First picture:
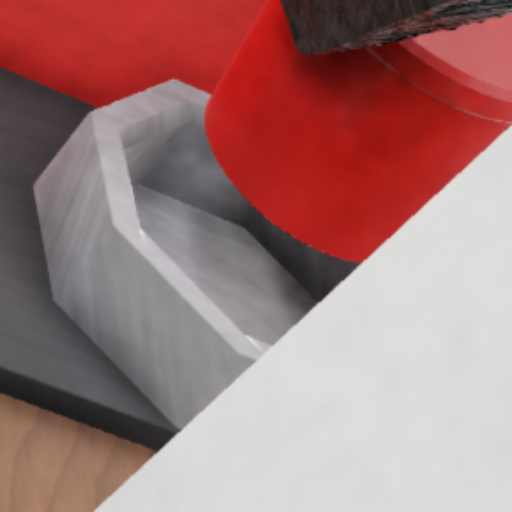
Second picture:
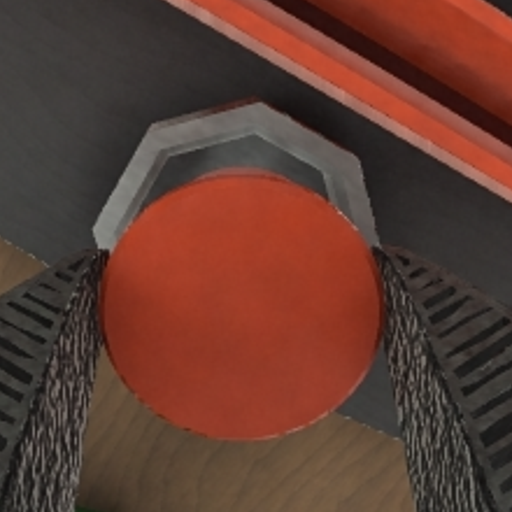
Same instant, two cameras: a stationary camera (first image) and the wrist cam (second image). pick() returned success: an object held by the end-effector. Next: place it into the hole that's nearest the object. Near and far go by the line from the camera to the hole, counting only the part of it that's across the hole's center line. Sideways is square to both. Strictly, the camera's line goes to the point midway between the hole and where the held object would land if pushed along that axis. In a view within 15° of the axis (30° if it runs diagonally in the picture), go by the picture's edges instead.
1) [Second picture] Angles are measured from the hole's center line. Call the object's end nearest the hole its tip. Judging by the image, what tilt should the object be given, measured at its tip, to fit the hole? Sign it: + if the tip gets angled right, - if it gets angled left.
-3°
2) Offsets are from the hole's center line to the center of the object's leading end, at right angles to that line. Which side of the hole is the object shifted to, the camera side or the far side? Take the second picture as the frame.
The camera side, 2.0 mm.
